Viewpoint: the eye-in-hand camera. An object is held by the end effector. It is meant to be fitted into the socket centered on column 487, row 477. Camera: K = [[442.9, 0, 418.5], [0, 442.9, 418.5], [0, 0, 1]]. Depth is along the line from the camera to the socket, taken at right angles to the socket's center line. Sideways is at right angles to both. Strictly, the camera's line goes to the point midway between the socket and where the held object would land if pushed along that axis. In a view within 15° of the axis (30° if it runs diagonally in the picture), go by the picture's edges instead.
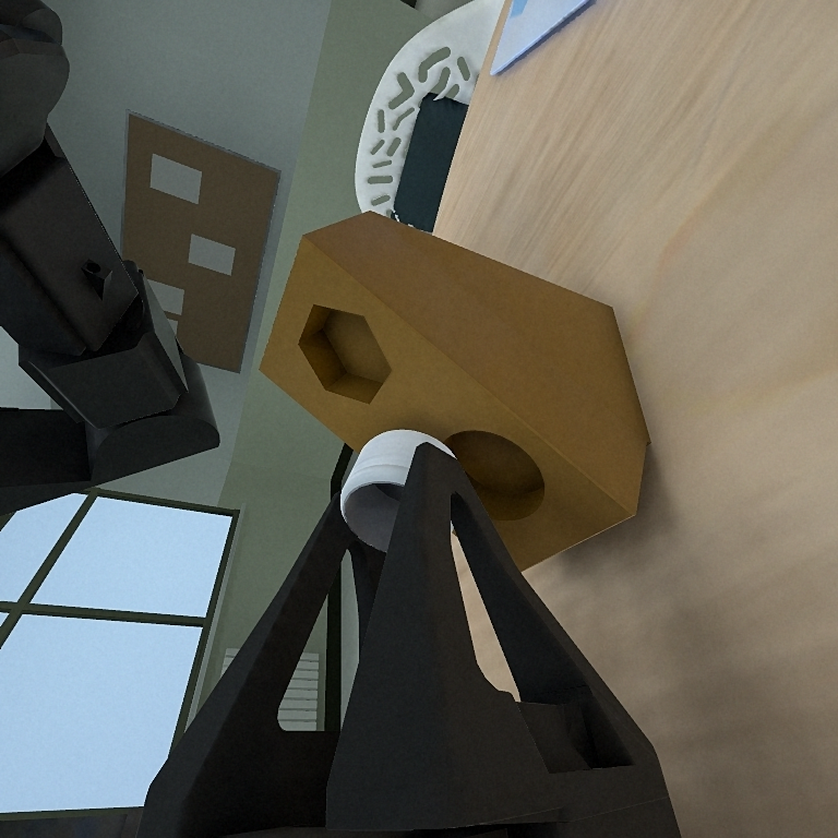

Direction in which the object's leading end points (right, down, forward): [0.21, -0.57, 0.80]
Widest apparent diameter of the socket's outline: 117 px
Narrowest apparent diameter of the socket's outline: 80 px
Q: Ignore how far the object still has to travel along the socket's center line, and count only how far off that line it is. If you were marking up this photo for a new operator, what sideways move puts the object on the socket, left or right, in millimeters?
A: Right, 21 mm
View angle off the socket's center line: 45.5 degrees
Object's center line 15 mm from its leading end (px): (399,503)
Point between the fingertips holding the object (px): (393,476)
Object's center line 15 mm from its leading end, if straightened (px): (386,500)
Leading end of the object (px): (411,468)
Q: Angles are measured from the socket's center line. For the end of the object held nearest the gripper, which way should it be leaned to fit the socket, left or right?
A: left
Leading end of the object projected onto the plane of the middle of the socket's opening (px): (422,453)
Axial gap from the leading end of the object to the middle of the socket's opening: 8 mm
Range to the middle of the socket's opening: 13.9 cm
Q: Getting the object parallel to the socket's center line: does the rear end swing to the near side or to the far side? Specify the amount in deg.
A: 6.6 degrees to the far side
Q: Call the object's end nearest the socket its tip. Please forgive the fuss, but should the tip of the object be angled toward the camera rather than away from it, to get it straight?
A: Yes
